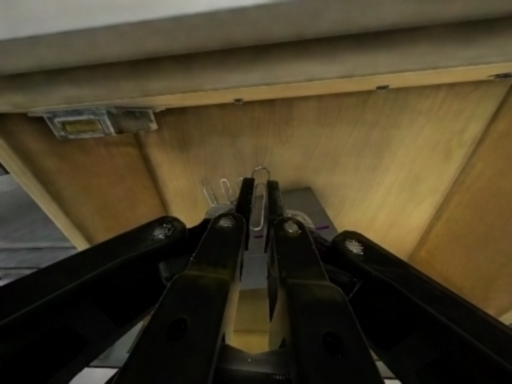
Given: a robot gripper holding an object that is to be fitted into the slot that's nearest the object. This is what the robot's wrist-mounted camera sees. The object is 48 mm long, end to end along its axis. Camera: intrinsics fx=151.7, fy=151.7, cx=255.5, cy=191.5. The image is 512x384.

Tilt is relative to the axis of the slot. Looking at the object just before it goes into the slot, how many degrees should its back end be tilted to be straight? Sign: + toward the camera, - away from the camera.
-4.0°
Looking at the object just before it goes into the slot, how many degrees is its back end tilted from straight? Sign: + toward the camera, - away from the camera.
+4.0°
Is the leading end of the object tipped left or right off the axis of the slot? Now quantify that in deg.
16.9° left
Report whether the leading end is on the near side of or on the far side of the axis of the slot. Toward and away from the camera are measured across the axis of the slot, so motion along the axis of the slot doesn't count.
near side
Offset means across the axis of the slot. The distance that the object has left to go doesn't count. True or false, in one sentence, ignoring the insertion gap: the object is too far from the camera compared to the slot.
False, it is not too far from the camera.
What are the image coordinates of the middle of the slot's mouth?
(260, 236)
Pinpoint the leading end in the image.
(255, 229)
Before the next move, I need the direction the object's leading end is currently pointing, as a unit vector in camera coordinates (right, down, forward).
[-0.08, 0.88, 0.48]
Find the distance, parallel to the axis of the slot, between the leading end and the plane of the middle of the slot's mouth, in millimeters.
14.4 mm
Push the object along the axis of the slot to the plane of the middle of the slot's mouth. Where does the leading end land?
(259, 243)
